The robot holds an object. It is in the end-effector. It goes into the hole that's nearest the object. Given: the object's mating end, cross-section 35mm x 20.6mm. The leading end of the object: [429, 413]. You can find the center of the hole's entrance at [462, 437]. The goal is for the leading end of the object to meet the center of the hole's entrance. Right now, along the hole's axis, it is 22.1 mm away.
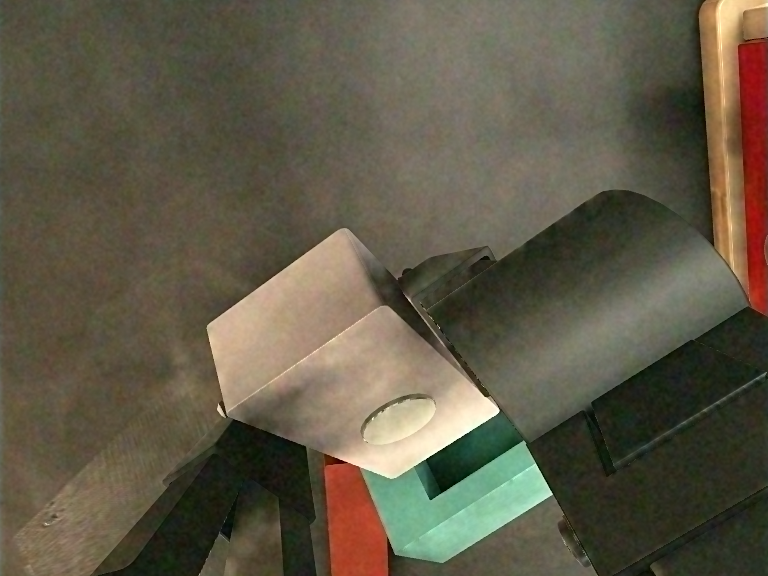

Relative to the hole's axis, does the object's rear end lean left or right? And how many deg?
0°

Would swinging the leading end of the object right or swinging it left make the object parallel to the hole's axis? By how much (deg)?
0°

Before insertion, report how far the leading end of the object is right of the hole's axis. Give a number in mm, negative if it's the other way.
-1.6

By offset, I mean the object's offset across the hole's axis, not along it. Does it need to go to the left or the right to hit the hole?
right

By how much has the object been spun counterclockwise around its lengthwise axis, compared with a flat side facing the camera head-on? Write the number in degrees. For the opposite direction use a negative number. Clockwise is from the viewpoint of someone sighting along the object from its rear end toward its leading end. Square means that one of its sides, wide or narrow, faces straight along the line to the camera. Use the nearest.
-27

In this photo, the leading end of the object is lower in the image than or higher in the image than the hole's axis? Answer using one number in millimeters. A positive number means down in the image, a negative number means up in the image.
-1.5

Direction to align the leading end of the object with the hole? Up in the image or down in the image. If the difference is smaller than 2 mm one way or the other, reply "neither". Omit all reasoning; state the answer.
neither

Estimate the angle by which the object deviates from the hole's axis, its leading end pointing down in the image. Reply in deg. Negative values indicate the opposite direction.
-1

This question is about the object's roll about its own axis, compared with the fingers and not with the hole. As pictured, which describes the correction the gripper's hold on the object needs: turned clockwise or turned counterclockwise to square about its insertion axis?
It needs to be turned counterclockwise.

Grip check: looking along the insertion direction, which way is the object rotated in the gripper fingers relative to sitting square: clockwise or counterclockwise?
Clockwise
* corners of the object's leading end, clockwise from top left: [366, 415], [465, 351], [501, 411], [393, 479]
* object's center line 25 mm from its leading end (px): [390, 387]
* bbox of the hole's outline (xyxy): [400, 378, 530, 500]
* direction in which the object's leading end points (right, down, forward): [0.45, 0.44, 0.78]
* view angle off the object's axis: 27°
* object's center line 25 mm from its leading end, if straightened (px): [390, 385]
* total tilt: 1°
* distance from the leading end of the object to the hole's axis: 2.2 mm
